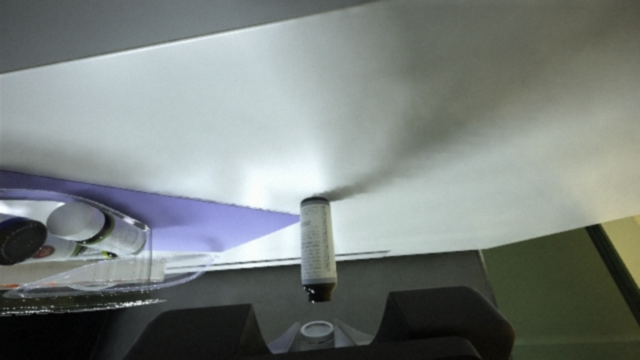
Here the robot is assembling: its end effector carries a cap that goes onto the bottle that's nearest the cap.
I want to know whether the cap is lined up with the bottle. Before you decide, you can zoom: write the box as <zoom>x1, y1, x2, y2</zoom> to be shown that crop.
<zoom>270, 260, 370, 360</zoom>
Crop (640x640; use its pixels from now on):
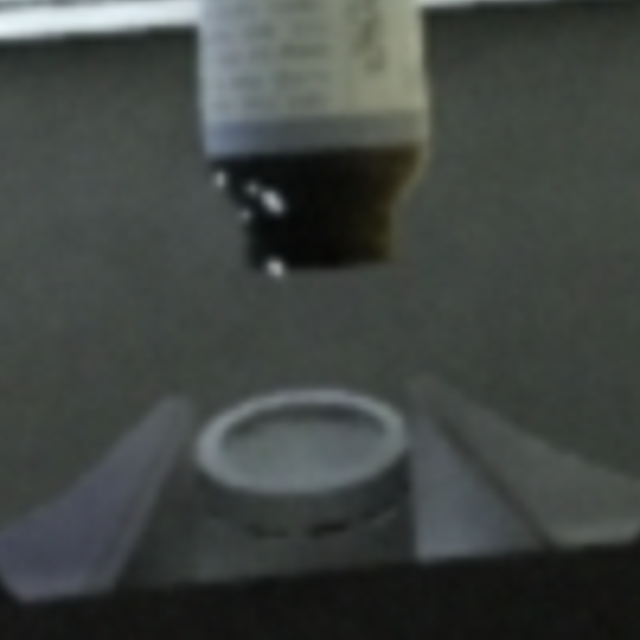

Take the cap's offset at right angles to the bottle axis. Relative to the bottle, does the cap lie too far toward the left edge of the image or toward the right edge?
It lies too far toward the left edge.

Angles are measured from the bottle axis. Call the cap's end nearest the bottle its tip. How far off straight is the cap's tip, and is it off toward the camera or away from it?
13°, toward the camera

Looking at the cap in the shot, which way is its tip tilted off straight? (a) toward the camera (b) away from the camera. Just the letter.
a
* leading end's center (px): (302,437)
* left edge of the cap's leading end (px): (193,446)
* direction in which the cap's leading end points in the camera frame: [-0.06, -0.98, 0.19]
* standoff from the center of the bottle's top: 15 mm
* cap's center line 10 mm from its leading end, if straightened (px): (308,563)
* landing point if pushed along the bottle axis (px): (294,267)
